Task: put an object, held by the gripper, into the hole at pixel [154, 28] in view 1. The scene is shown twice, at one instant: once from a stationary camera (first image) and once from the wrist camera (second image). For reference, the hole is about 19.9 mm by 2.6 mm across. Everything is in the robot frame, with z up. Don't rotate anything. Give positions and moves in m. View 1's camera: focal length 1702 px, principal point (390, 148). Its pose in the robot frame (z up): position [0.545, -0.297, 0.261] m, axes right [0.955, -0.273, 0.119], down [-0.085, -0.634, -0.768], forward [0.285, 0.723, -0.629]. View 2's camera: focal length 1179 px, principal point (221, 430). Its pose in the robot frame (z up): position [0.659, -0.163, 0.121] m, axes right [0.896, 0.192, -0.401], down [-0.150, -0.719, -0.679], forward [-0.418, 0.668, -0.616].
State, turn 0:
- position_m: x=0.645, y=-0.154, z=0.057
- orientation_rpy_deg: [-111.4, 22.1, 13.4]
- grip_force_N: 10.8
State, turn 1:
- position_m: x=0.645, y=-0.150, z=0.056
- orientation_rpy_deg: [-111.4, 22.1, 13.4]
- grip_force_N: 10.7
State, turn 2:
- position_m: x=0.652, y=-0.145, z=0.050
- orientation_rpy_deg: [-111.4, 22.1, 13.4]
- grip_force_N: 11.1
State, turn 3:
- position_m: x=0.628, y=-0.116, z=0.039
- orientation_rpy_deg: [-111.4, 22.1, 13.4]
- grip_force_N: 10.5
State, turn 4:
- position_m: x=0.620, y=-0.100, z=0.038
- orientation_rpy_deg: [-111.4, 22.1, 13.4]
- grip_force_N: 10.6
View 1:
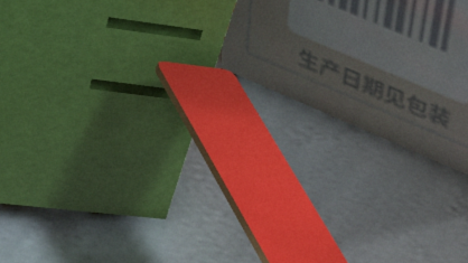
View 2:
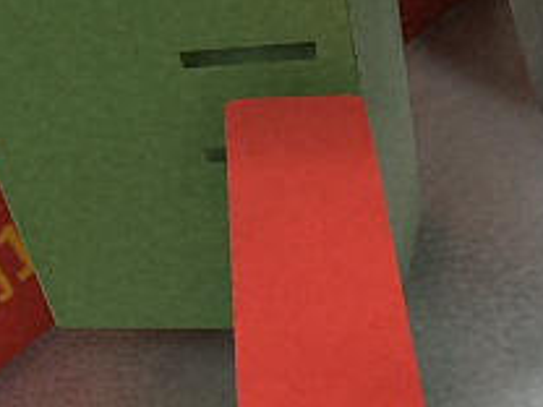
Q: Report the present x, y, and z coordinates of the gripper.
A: x=0.620, y=-0.100, z=0.038
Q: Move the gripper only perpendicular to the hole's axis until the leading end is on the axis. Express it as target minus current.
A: x=-0.007, y=0.000, z=0.005
